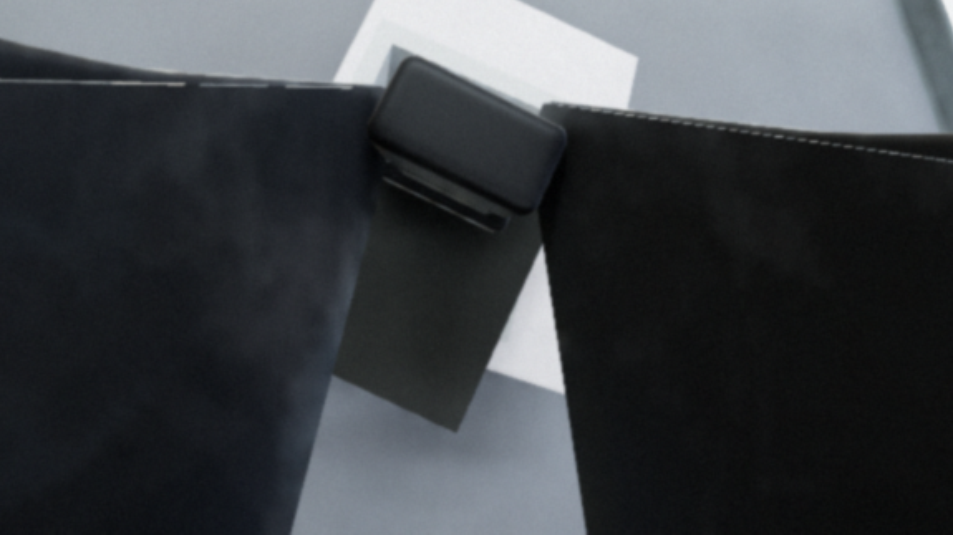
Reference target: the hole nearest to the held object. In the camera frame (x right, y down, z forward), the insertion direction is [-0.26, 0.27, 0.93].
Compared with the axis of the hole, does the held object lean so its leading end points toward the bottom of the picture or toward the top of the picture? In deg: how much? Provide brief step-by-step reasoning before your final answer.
Leading end at [414, 253]
50 mm back along its center line: [393, 277]
If it were straight, that would be at [454, 221]
The difference has a component of 56.9 px toward the bottom of the picture
At about 6.6 px/mm, that's 56.9 / 6.6 = 8.6 mm
Its top leans asin(8.6 / 50) = 10° that way, so its leading end points toward the top of the picture
=> up, 10°
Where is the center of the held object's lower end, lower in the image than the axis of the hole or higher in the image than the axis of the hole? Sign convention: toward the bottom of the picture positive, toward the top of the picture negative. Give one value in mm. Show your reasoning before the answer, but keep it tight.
Leading end at [414, 253], hole at [440, 169]
Gap along the axis ≈ 18.3 mm
Pushed straight in, it lands at [406, 259]
Its miss has a component of 91.7 px toward the bottom of the picture
Scale that way ≈ 3.08 px/mm
Offset = 91.7 / 3.08 = 29.8 mm
=> 29.8
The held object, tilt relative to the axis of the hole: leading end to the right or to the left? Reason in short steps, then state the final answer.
Leading end at [414, 253]
50 mm back along its center line: [393, 277]
If it were straight, that would be at [454, 221]
The difference has a component of 57.5 px to the left
At about 6.52 px/mm, that's 57.5 / 6.52 = 8.8 mm
Its top leans asin(8.8 / 50) = 10° that way, so its leading end points to the right
=> right
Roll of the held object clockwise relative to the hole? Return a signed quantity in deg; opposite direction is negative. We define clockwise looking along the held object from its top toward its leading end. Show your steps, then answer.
Across its leading end, its midline runs from [311, 203] to [514, 302]
Matched to the hole, that would run from [306, 214] to [519, 291]
So it's rolled about 6° clockwise
=> 6
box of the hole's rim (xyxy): [299, 43, 550, 309]
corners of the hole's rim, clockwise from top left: [392, 43], [550, 113], [494, 309], [299, 240]
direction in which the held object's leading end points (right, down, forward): [-0.08, 0.11, 0.99]
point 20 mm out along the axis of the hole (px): [453, 149]
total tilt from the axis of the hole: 14°
